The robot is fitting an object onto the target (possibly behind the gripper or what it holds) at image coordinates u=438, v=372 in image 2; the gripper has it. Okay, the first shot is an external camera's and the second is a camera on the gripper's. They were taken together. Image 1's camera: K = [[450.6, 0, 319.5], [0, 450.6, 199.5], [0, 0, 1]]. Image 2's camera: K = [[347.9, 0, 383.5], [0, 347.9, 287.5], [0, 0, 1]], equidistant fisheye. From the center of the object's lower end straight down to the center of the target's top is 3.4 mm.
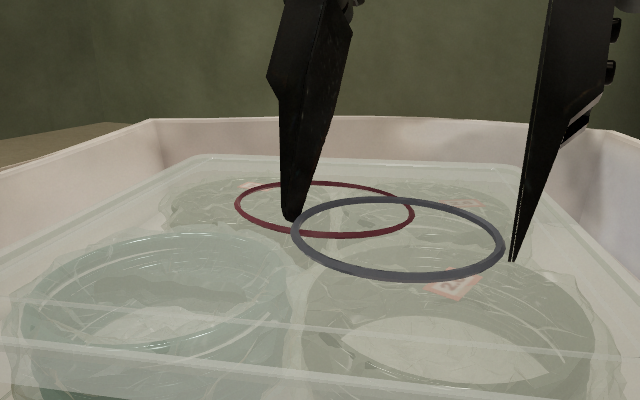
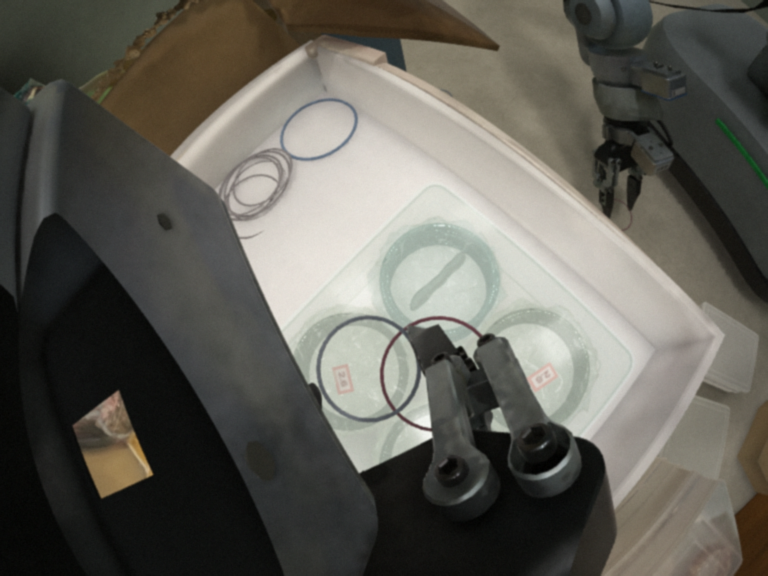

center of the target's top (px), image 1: x=321, y=209
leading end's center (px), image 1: x=394, y=234
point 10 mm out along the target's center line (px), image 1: x=321, y=177
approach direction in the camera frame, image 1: [0.00, 0.95, 0.31]
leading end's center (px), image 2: x=367, y=368
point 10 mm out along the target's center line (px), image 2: x=438, y=372
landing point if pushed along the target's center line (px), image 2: x=369, y=369
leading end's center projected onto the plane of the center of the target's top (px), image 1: x=393, y=247
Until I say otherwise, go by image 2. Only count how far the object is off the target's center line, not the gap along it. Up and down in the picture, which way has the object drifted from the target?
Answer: Up
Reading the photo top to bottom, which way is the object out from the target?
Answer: Toward the top
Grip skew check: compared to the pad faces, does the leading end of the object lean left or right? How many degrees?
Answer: Unclear from this view: somewhere between 36° left and 17° right. A closer look or another angle would help.
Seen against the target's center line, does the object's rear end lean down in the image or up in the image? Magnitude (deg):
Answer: down, 1°
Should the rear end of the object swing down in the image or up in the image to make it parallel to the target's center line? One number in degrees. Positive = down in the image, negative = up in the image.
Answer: -1
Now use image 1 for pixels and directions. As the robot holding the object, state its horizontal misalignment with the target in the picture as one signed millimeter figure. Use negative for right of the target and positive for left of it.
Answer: -19.5 mm
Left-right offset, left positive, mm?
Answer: -19.5 mm
